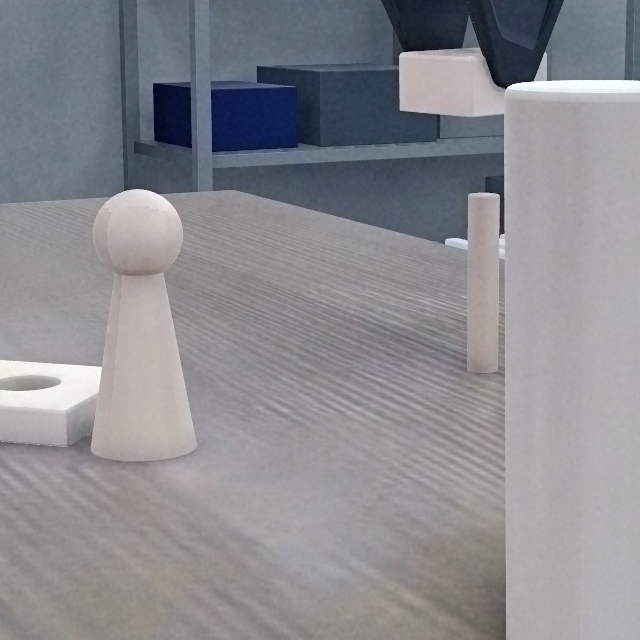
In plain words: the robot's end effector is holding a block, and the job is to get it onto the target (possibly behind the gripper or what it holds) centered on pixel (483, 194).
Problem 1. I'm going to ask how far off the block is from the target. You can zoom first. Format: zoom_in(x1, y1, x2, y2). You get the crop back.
zoom_in(350, 0, 580, 230)
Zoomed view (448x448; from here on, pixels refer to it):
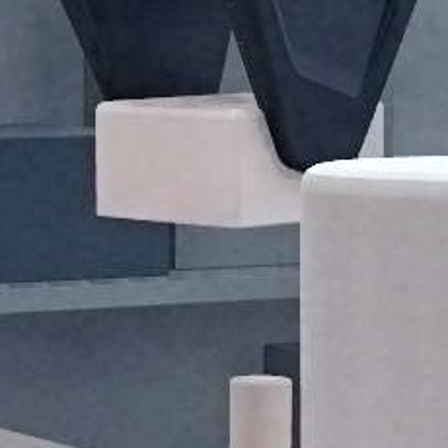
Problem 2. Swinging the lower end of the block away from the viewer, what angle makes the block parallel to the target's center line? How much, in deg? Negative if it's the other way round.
-1
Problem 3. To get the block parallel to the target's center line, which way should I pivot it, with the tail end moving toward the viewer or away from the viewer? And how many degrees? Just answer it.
1° away
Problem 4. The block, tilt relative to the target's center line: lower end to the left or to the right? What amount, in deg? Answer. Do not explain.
1° right
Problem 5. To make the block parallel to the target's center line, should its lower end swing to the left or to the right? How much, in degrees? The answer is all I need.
1° left
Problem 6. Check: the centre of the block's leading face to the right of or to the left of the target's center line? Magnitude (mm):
3 mm left
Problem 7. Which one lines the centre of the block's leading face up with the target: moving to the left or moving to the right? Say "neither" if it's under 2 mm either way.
right
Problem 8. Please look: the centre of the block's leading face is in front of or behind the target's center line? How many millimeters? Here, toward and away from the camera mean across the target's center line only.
Hard to tell from this view: probably between 10 mm in front and 0 mm. A closer look or another angle would help.
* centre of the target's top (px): (260, 378)
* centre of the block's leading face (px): (240, 214)
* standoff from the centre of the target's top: 23 mm
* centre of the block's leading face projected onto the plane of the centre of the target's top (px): (238, 379)
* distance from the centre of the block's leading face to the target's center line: 3 mm
